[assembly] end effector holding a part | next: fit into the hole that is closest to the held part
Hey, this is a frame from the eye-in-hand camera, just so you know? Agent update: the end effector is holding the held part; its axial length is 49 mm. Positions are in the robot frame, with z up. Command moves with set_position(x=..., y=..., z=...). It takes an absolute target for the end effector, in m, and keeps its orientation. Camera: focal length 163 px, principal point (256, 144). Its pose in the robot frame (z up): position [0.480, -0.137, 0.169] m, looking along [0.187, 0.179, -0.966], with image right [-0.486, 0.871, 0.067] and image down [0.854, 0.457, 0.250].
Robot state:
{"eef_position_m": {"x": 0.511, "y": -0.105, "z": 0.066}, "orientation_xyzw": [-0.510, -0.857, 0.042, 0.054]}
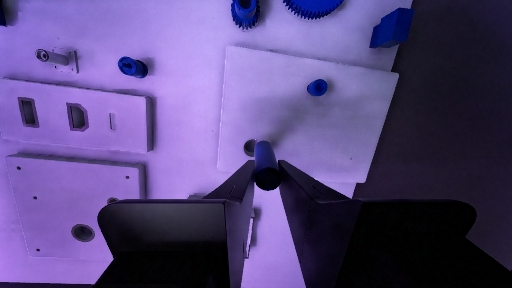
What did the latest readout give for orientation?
[-0.510, -0.857, 0.042, 0.054]
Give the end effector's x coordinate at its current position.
0.511 m
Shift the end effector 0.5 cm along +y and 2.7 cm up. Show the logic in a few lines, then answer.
Now at {"x": 0.511, "y": -0.105, "z": 0.066}
Move by {"x": 0.000, "y": 0.005, "z": 0.027}
x: 0.511 + 0.000 = 0.511
y: -0.105 + 0.005 = -0.100
z: 0.066 + 0.027 = 0.093
Final answer: set_position(x=0.511, y=-0.100, z=0.093)
